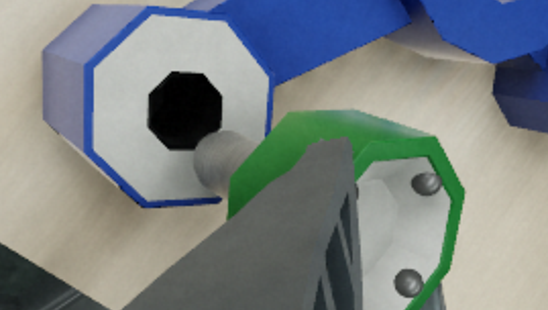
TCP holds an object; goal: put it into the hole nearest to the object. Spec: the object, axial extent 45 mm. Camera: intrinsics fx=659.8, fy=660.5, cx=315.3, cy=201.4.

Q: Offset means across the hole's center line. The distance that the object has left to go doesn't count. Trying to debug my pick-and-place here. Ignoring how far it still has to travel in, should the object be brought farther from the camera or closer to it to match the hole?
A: Closer
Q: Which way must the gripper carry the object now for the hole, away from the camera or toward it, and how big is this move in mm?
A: Toward the camera, 6.7 mm.
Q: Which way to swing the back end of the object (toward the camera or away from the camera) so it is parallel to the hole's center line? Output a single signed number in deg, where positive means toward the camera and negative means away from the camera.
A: +9
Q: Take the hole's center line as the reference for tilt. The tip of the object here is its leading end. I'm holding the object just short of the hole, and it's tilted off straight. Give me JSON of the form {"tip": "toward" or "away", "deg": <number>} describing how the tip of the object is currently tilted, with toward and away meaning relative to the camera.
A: {"tip": "toward", "deg": 9}
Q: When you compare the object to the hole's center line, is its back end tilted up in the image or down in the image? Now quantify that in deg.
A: 1 degree down
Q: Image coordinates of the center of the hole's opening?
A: [185, 111]
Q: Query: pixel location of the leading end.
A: [215, 157]
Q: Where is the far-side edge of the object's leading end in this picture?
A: [236, 165]
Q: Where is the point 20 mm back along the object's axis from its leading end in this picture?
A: [279, 190]
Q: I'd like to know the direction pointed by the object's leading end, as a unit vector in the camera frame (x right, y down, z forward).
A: [-0.62, -0.32, 0.71]
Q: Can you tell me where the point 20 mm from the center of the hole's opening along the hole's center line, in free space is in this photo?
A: [231, 129]
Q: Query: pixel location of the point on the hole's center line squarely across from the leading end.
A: [195, 115]
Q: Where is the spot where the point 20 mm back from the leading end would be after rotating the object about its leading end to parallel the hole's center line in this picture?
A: [265, 181]
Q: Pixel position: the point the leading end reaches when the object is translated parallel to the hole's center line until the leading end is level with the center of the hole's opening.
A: [205, 152]
